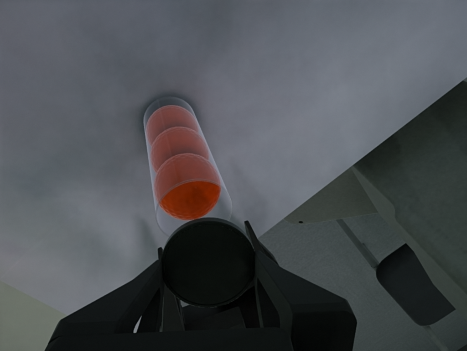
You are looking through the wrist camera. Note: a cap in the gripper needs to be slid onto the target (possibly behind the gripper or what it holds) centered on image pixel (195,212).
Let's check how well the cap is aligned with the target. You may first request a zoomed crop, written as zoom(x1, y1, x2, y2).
zoom(80, 120, 280, 320)
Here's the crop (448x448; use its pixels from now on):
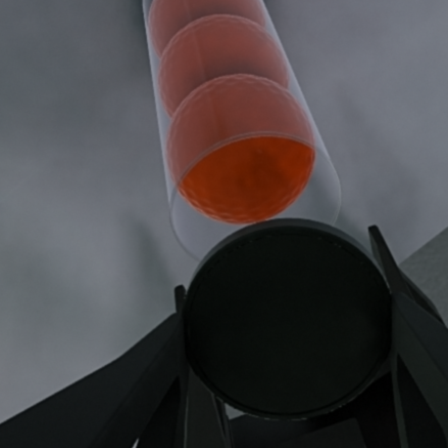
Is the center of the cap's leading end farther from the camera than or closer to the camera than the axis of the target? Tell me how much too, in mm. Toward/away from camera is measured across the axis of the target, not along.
0 mm
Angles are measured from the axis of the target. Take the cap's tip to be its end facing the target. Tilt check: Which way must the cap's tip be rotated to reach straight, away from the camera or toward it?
The tip must be rotated 19.1° toward the camera.
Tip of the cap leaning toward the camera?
No
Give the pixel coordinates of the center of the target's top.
[258, 208]
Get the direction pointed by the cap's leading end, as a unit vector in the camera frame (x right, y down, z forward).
[-0.07, -0.26, 0.96]
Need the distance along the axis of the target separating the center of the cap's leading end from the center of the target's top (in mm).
40
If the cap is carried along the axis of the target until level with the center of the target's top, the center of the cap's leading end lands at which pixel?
[258, 208]
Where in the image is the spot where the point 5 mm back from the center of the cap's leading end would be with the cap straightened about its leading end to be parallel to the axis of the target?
[292, 332]
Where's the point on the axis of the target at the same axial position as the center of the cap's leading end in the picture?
[287, 315]
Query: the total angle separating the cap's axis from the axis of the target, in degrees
20.2
